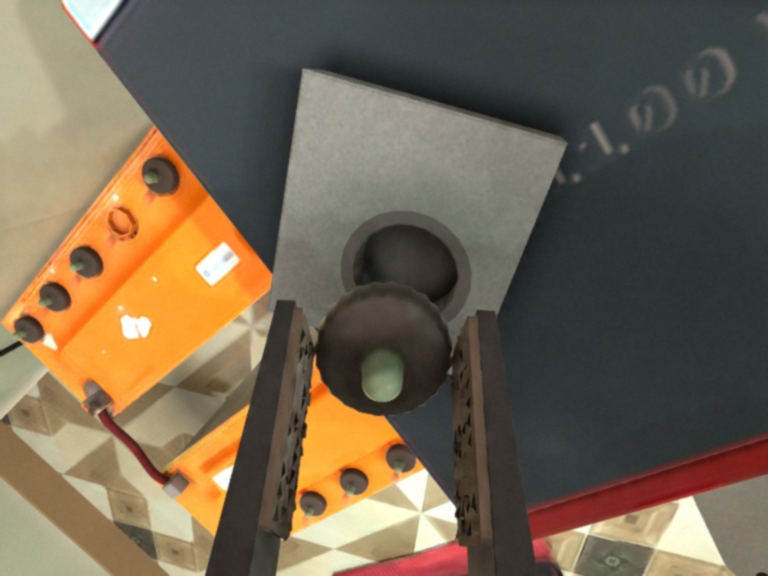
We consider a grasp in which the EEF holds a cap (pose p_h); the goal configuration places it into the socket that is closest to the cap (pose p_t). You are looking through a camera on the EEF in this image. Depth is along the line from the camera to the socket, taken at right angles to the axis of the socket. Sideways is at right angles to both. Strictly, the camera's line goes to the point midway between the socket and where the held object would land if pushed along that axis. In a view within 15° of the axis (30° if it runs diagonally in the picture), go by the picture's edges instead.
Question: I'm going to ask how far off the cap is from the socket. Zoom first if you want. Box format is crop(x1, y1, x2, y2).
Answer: crop(250, 130, 560, 440)
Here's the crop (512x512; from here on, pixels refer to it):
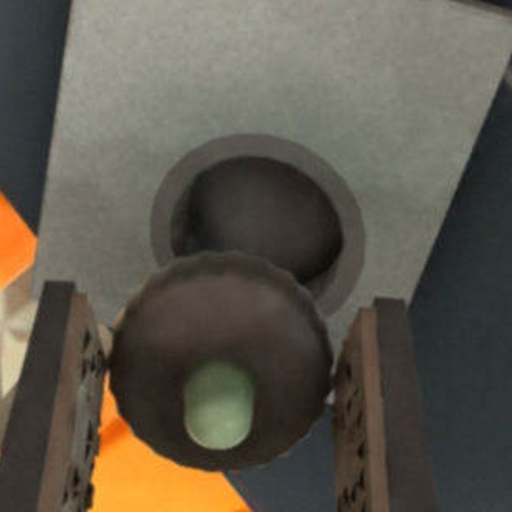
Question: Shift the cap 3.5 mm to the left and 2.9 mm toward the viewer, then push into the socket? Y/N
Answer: No. Tilt the cap's tail end 9° to the left and 10° away from the viewer, pivoting on its leading end. Then make that move, and guide it straight in.
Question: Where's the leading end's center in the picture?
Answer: (221, 351)
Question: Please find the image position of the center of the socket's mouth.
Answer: (254, 241)
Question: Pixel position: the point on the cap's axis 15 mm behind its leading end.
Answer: (219, 395)
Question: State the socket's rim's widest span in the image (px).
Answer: 177 px
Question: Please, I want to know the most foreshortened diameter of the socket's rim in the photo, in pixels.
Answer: 160 px
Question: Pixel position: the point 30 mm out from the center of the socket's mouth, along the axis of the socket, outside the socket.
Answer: (220, 305)
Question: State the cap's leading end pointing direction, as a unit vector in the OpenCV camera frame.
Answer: [0.02, -0.31, 0.95]
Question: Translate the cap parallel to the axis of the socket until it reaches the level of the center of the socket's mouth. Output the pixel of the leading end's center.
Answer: (263, 259)
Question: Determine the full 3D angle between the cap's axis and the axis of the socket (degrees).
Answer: 14°
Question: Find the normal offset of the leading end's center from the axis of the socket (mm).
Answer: 4.5 mm
